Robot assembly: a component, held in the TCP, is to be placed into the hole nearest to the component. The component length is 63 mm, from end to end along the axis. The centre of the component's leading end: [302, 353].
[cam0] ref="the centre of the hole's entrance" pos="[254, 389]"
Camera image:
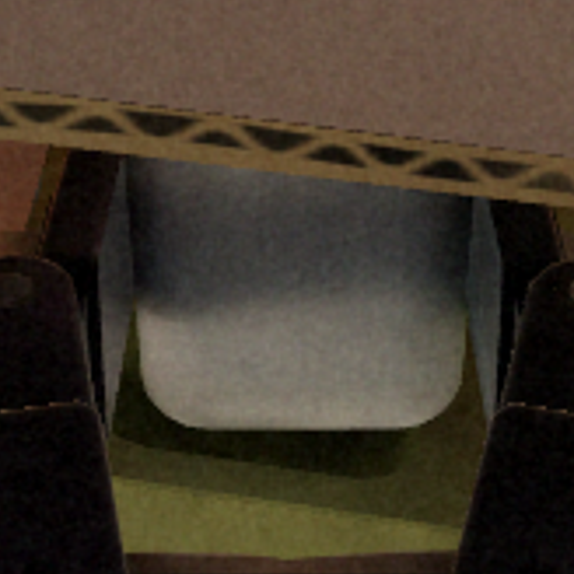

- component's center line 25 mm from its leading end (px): [301, 208]
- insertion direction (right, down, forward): [-0.19, 0.91, 0.37]
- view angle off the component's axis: 40°
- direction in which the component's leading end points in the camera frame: [0.00, 0.81, 0.58]
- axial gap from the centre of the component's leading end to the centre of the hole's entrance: 7.8 mm
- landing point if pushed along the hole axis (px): [290, 404]
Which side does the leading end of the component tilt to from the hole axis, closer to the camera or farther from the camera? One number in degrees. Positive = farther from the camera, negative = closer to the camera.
14
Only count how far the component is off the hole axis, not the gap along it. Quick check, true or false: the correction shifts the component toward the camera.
False
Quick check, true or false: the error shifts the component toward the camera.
True
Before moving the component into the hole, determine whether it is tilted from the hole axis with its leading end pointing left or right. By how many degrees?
right, 9°
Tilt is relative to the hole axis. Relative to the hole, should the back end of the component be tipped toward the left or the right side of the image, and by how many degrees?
Toward the right side, 9 degrees
